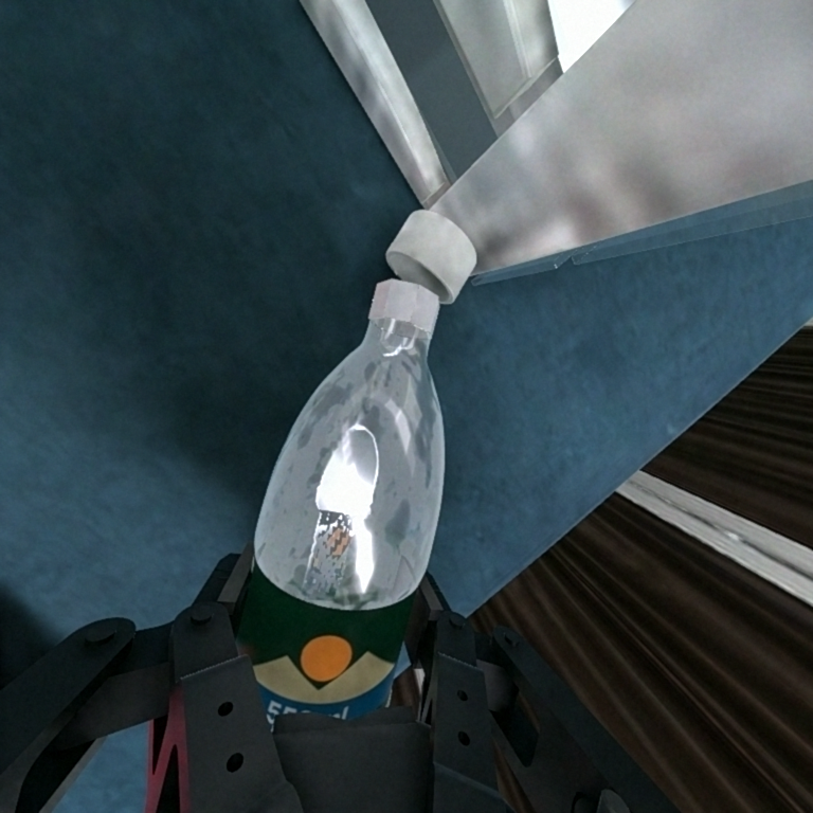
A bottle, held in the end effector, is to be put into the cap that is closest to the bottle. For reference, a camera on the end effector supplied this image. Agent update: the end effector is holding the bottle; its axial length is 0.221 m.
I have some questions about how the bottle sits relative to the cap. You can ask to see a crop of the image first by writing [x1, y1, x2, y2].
[180, 170, 550, 540]
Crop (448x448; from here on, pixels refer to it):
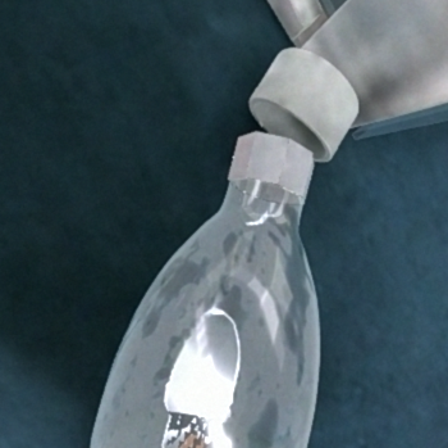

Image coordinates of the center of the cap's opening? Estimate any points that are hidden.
[289, 132]

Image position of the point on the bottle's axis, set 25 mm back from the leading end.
[258, 225]

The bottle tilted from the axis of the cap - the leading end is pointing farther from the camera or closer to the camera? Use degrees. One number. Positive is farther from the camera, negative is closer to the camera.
6

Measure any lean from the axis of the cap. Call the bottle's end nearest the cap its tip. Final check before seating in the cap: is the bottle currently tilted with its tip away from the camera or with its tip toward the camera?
It is tilted with its tip 6° away from the camera.

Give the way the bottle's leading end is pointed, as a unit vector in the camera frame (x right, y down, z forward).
[0.25, -0.97, -0.02]

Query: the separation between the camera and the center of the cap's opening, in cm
12.3 cm

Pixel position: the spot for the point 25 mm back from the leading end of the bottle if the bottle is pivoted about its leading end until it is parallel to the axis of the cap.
[237, 216]

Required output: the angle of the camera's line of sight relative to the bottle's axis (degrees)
71

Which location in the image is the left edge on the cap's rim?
[253, 106]

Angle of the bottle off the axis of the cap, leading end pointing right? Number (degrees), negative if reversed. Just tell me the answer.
-17

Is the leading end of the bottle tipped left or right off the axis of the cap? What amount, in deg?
17° left

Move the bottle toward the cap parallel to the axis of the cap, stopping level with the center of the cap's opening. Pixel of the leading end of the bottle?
[289, 132]

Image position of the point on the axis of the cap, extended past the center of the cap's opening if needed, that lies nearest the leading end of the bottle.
[277, 151]

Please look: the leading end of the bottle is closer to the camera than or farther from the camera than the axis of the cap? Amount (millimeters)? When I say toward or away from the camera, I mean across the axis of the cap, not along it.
0.2 mm farther

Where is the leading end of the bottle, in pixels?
[277, 151]

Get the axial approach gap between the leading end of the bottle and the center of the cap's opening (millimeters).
7.2

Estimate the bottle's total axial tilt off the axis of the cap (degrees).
18
